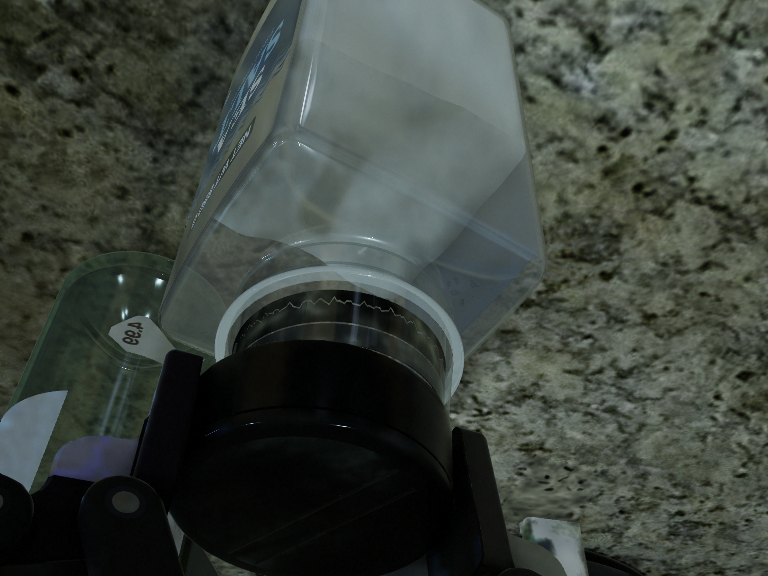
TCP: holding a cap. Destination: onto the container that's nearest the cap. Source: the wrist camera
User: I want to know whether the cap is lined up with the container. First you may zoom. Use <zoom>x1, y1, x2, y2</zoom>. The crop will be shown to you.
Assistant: <zoom>90, 110, 530, 550</zoom>
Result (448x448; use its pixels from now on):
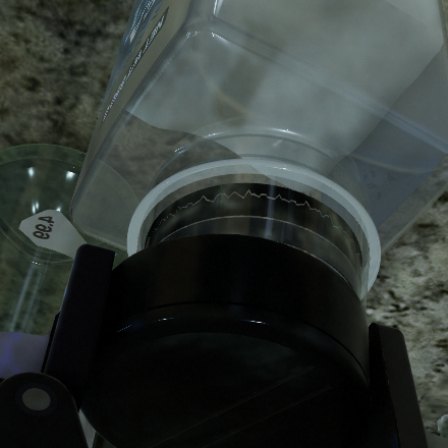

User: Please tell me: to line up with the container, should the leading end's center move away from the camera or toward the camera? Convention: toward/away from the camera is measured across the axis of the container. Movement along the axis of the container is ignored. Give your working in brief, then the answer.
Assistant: Leading end at (231,326), container at (248,313)
Gap along the axis ≈ 5.3 mm
Pushed straight on, it lands at (234,305)
Its miss has a component of 6.8 px toward the camera
Scale that way ≈ 3.06 px/mm
Offset = 6.8 / 3.06 = 2.2 mm
Answer: away

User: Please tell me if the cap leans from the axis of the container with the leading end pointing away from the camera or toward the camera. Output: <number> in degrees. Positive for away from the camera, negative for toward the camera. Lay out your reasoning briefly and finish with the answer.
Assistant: Leading end at (231,326)
10 mm back along its center line: (226,367)
If it were straight, that would be at (227,367)
The difference has a component of 0.0 px toward the camera
At about 3.04 px/mm, that's 0.0 / 3.04 = 0.0 mm
Its back end leans asin(0.0 / 10) = 0° that way
Answer: 0
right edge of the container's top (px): (365,324)
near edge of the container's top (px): (257,232)
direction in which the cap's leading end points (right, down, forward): [0.04, -0.68, 0.73]
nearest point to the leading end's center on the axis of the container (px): (246,334)
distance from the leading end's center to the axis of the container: 3.8 mm
